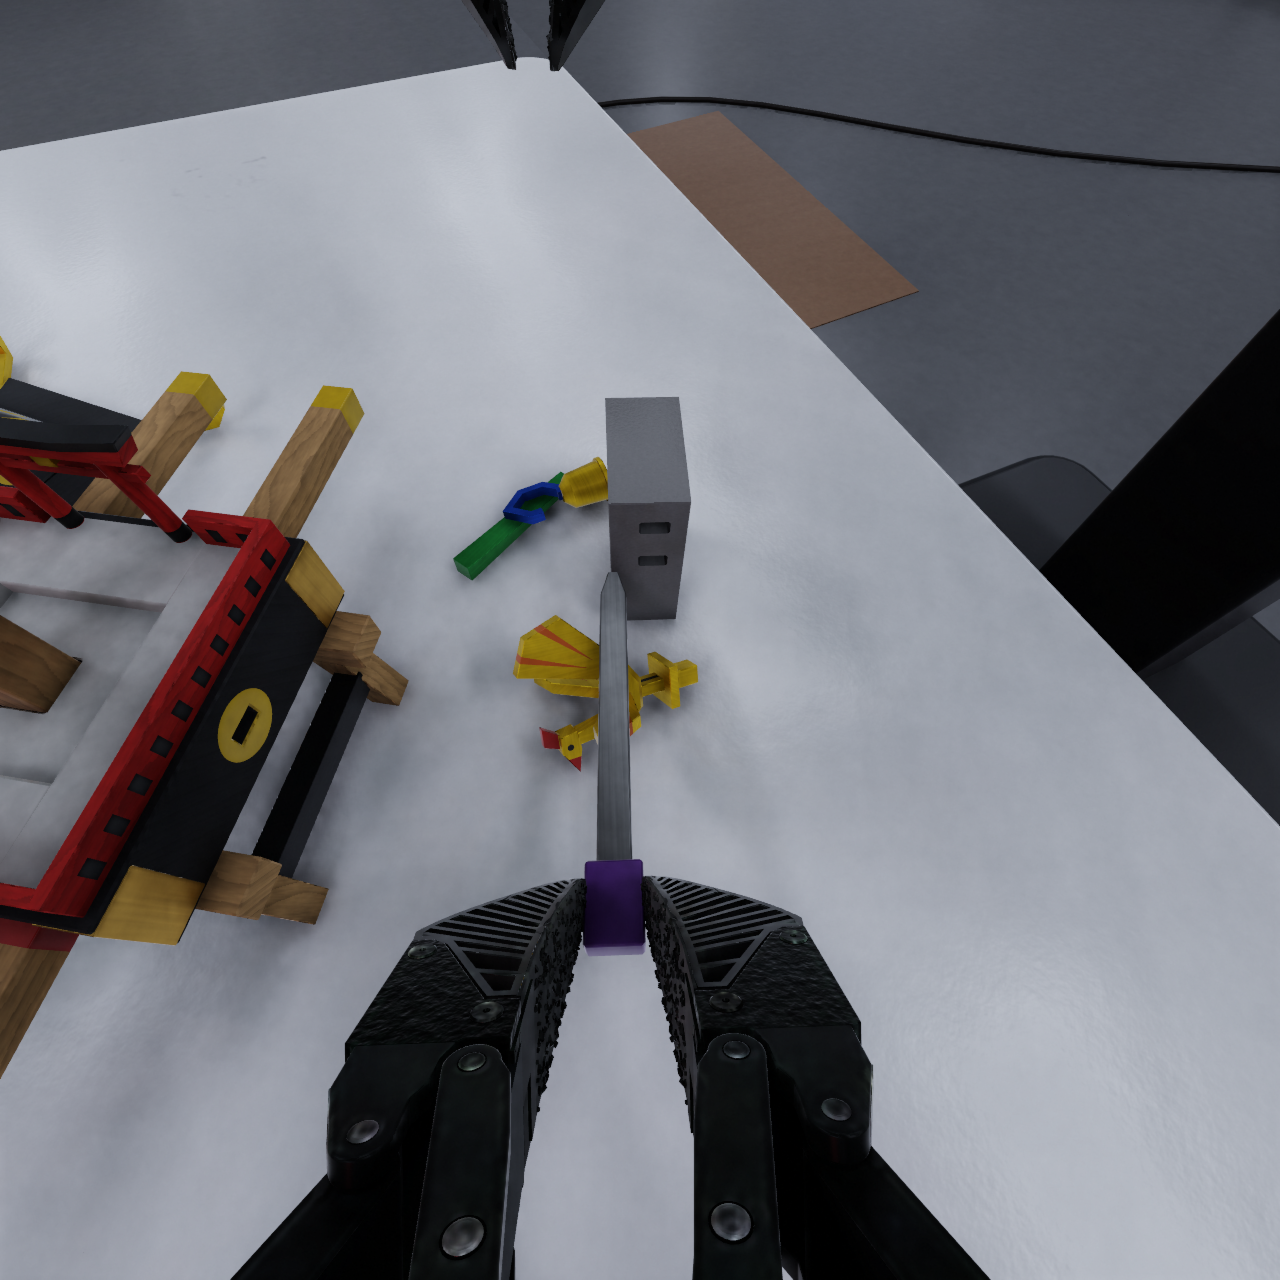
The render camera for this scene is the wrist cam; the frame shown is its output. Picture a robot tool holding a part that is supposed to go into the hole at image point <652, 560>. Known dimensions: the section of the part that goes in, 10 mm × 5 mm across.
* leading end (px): (613, 575)
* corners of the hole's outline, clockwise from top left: (638, 556), (667, 555), (666, 565), (638, 566)
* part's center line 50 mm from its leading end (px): (613, 678)
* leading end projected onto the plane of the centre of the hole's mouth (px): (613, 572)
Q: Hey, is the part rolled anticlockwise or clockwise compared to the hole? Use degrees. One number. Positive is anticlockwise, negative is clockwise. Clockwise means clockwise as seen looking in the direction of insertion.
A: 2
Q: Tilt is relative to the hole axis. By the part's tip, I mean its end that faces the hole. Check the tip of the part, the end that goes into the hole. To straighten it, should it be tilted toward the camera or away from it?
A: Toward the camera
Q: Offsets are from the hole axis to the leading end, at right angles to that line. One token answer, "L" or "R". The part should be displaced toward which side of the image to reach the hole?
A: R
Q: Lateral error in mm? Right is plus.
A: -15.7 mm
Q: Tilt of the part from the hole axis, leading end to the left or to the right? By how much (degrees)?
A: right, 1°
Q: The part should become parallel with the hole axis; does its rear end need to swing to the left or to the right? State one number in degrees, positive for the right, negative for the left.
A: 1
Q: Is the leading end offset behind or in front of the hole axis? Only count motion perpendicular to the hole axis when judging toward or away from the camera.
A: behind
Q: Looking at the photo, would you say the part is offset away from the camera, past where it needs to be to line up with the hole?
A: Yes
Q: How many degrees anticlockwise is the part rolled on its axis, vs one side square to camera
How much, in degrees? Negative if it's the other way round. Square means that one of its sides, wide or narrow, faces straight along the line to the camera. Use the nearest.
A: 3
